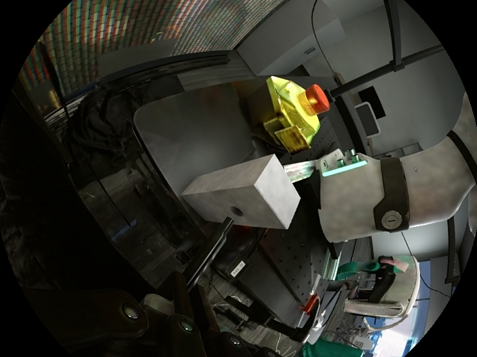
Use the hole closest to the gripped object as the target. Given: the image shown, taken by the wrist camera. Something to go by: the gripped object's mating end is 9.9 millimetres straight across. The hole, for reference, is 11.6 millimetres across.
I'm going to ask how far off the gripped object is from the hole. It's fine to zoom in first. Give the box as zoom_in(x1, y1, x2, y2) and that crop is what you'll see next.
zoom_in(190, 180, 290, 280)
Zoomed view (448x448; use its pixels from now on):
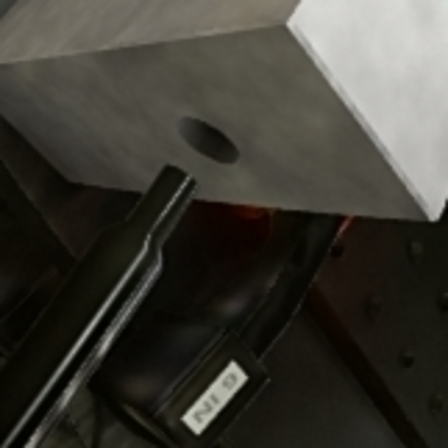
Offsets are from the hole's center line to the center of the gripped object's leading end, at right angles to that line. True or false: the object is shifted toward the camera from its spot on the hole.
True
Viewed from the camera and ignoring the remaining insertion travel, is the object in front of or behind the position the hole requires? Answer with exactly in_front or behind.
in_front
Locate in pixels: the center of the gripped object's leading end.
[180, 177]
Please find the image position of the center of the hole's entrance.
[207, 141]
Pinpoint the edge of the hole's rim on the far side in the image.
[199, 153]
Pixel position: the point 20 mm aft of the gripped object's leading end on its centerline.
[102, 292]
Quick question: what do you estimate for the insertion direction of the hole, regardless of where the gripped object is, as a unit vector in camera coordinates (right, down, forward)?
[0.50, -0.66, 0.55]
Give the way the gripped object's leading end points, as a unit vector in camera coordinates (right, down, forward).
[0.50, -0.67, 0.55]
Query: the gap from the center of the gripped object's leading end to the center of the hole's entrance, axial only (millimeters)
10.9
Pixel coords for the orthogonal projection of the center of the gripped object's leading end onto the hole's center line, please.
[171, 194]
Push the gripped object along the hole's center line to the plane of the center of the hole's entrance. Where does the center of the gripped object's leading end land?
[219, 120]
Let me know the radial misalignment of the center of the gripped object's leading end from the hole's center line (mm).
8.6
